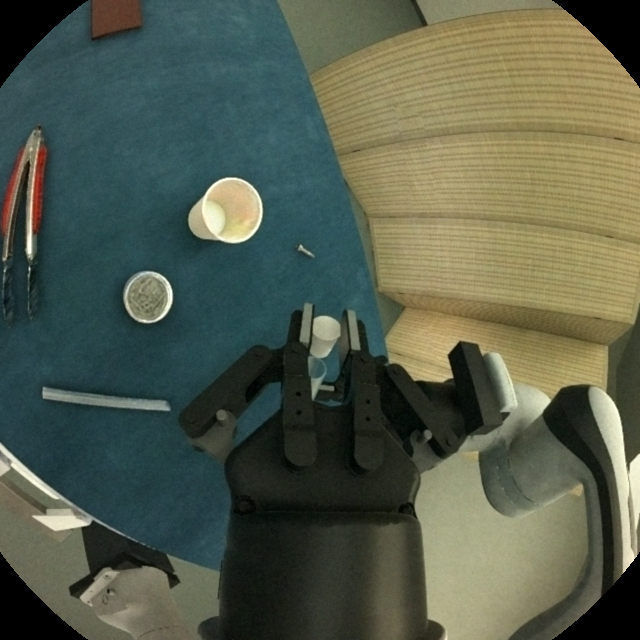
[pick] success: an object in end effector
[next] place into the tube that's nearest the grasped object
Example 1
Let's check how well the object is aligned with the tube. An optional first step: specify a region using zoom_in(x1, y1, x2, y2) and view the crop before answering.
zoom_in(270, 310, 370, 410)
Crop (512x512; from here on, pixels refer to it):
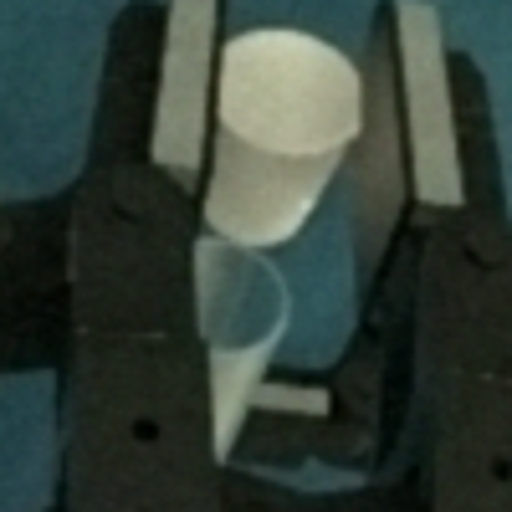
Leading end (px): [251, 203]
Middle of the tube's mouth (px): [220, 294]
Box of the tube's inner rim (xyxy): [159, 242, 281, 347]
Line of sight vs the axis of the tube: 34 deg
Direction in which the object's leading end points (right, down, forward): [-0.18, 0.65, 0.74]
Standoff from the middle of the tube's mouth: 15 mm
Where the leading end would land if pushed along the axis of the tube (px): [230, 260]
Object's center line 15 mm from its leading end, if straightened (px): [273, 138]
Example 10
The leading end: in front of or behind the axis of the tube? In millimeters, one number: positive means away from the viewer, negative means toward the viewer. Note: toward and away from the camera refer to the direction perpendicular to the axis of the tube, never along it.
+6
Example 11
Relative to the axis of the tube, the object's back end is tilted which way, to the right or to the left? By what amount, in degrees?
1 deg left
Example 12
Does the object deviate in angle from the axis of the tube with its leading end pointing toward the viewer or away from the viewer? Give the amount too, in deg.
2 deg away
